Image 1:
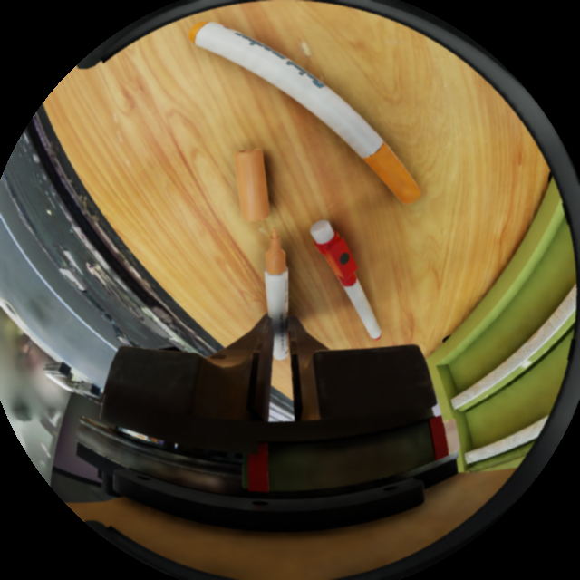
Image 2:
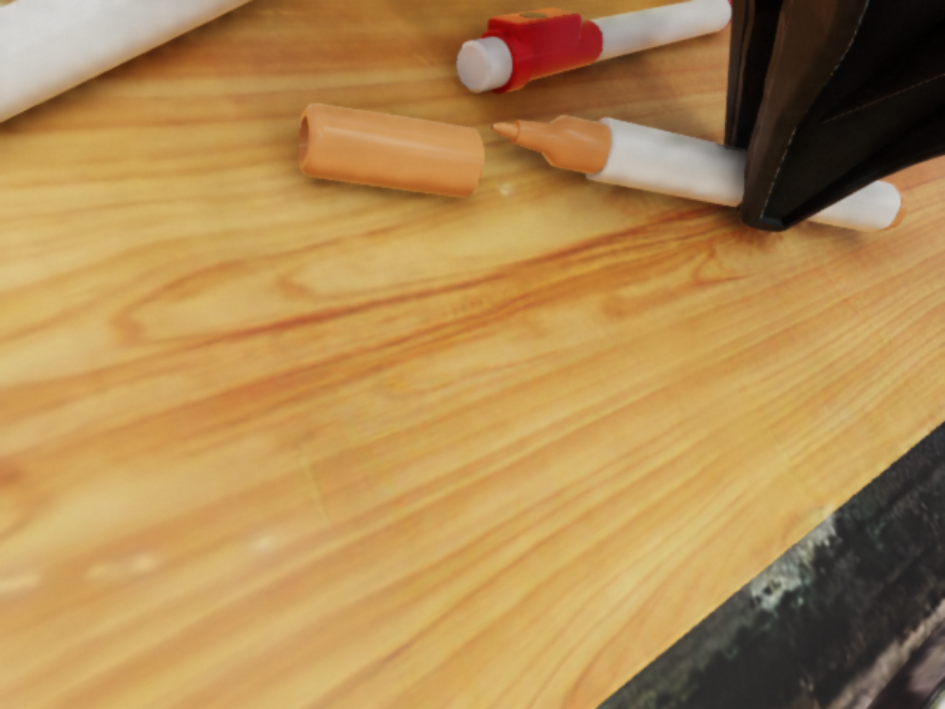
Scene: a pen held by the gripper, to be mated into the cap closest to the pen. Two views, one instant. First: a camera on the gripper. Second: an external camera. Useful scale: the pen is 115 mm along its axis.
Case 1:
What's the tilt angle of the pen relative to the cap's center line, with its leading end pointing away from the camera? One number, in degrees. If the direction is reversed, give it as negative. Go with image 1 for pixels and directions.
0
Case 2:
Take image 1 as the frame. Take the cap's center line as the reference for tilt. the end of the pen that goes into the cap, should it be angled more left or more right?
left
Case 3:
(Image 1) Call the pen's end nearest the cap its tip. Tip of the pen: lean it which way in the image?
Left
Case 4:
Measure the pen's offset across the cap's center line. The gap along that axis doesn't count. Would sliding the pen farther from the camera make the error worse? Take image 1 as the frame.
No
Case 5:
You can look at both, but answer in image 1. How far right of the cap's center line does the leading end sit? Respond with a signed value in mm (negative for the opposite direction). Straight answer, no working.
8
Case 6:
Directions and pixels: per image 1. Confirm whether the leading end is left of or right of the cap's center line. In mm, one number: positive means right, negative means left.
8
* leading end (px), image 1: (274, 227)
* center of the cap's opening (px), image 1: (256, 216)
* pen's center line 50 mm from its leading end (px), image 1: (277, 303)
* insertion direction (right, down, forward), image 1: [-0.06, -0.73, -0.69]
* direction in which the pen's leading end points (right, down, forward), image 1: [0.01, -0.74, -0.68]
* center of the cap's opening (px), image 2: (470, 163)
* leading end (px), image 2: (492, 126)
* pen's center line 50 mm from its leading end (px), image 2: (694, 169)
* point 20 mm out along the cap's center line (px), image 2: (559, 176)
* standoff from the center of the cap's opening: 5 mm
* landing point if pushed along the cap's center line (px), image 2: (466, 122)
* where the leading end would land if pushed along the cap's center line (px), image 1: (273, 217)
